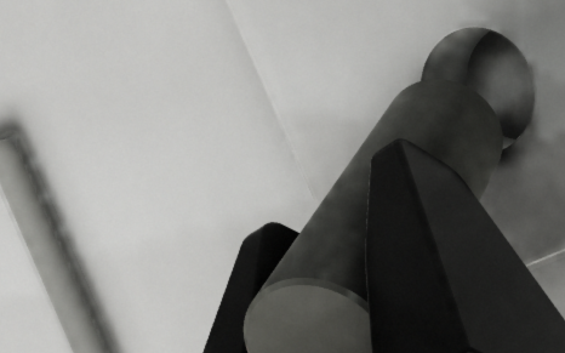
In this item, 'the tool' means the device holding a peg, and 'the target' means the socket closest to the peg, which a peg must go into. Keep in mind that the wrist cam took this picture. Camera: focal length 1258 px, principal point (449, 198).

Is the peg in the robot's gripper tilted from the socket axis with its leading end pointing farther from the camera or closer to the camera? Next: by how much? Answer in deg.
farther, 7°
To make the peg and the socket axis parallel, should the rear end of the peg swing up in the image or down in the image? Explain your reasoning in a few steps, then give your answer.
Leading end at (444, 133)
30 mm back along its center line: (376, 249)
If it were straight, that would be at (317, 170)
The difference has a component of 91.3 px down in the image
At about 8.95 px/mm, that's 91.3 / 8.95 = 10.2 mm
Its rear end leans asin(10.2 / 30) = 20° that way, so its leading end points up in the image
So: up
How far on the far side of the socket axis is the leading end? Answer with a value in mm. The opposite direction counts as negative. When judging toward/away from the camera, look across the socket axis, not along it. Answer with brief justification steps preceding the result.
Leading end at (444, 133), socket at (476, 91)
Gap along the axis ≈ 4.3 mm
Pushed straight in, it lands at (459, 129)
Its miss has a component of 25.9 px farther from the camera
Scale that way ≈ 6.59 px/mm
Offset = 25.9 / 6.59 = 3.9 mm
So: 3.9
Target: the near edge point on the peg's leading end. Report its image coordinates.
(499, 117)
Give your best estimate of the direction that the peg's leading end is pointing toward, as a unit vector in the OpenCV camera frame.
[0.25, -0.47, 0.85]
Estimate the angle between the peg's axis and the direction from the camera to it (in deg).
30°
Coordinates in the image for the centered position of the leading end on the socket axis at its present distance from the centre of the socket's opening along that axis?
(461, 95)
